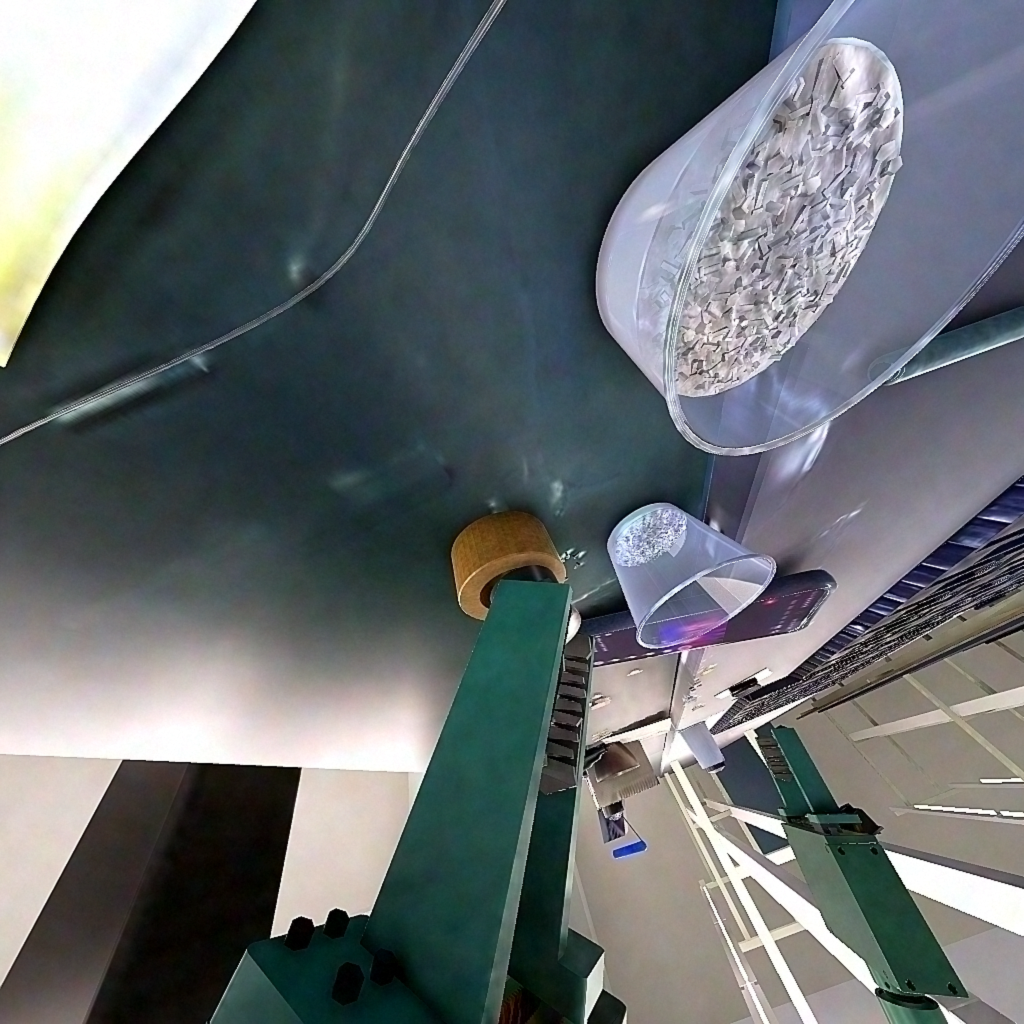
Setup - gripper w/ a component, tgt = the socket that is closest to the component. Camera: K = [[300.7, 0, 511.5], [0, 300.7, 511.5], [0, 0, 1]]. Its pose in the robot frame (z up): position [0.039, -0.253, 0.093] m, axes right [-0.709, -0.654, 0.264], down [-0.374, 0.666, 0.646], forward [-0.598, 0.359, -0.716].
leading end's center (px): [523, 588]
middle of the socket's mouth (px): [514, 590]
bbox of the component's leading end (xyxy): [489, 563, 554, 611]
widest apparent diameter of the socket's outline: 71 px
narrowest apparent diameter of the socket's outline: 38 px
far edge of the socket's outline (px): [520, 607]
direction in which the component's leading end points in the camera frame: [-0.29, -0.57, 0.77]
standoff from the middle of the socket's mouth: 2.2 mm
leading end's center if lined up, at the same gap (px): [515, 594]
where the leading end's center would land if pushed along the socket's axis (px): [521, 584]
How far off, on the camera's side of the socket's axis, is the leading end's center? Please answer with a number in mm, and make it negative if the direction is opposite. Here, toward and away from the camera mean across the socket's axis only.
2.8
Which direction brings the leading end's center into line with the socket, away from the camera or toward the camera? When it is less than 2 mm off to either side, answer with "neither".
away
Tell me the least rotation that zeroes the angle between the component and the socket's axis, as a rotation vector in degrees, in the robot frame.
[-5, -3, 0]
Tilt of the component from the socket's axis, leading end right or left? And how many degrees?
left, 3°
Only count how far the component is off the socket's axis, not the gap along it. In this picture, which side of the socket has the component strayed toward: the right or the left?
It has strayed toward the right.
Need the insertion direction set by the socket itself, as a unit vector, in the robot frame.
[0.00, 0.00, -1.00]
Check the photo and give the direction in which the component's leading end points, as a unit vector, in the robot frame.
[-0.04, 0.09, -0.99]
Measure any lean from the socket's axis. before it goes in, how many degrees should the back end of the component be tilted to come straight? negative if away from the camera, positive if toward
-5°
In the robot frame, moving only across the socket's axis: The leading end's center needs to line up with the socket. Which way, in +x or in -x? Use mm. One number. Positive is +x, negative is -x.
-0.1
